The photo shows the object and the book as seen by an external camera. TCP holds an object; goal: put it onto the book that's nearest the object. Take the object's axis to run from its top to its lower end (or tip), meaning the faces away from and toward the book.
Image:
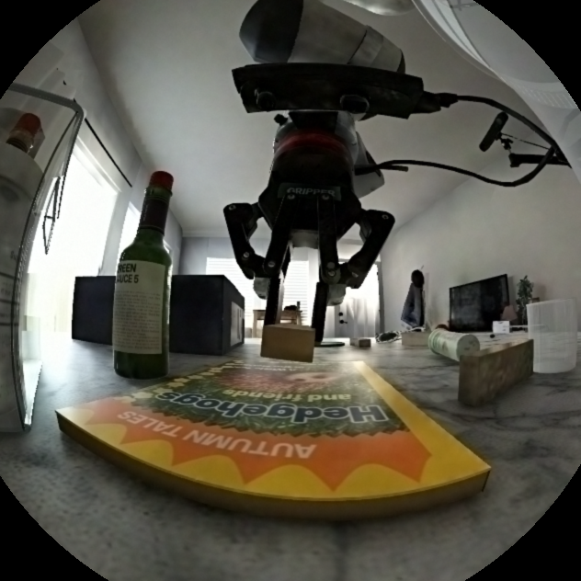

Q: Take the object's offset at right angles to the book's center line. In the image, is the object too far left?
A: No
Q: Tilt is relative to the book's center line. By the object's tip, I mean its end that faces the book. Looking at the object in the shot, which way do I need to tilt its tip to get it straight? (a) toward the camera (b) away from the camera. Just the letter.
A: a
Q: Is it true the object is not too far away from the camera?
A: No
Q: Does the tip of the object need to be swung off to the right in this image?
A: Yes.
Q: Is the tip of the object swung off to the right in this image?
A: No.
